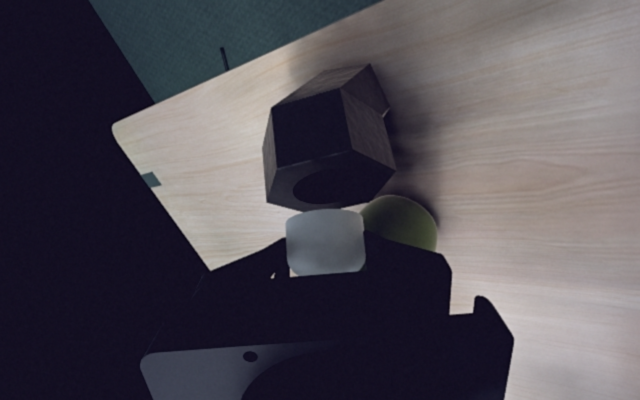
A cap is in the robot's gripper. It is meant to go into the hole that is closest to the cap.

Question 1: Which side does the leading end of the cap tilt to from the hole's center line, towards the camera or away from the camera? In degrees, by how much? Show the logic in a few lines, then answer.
If it were straight, the cap would be seen about 69° from end-on
It's seen about 72° from end-on
Its rear end leans 72 - 69 = 3° away from the camera, so its leading end points towards the camera
Answer: Towards, 3°

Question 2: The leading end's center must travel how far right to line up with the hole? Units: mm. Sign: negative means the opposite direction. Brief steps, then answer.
Leading end at [324, 221], hole at [329, 188]
Gap along the axis ≈ 24.2 mm
Pushed straight in, it lands at [318, 183]
Its miss has a component of 10.6 px left
Scale that way ≈ 1.67 px/mm
Offset = 10.6 / 1.67 = 6.3 mm
Answer: 6.3

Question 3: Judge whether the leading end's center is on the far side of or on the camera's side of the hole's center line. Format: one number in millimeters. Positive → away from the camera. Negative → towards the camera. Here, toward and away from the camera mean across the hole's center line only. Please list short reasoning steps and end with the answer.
Leading end at [324, 221], hole at [329, 188]
Gap along the axis ≈ 24.2 mm
Pushed straight in, it lands at [318, 183]
Its miss has a component of 5.9 px towards the camera
Scale that way ≈ 0.76 px/mm
Offset = 5.9 / 0.76 = 7.8 mm
Answer: -7.8

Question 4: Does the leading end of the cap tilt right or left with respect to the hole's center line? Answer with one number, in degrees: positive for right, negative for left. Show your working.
Leading end at [324, 221]
20 mm back along its center line: [326, 256]
If it were straight, that would be at [329, 255]
The difference has a component of 3.1 px left
At about 1.85 px/mm, that's 3.1 / 1.85 = 1.7 mm
Its rear end leans asin(1.7 / 20) = 5° that way, so its leading end points right
Answer: 5
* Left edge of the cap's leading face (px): [285, 224]
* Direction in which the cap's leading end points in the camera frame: [-0.06, -0.93, 0.36]
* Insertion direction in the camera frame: [-0.14, -0.90, 0.42]
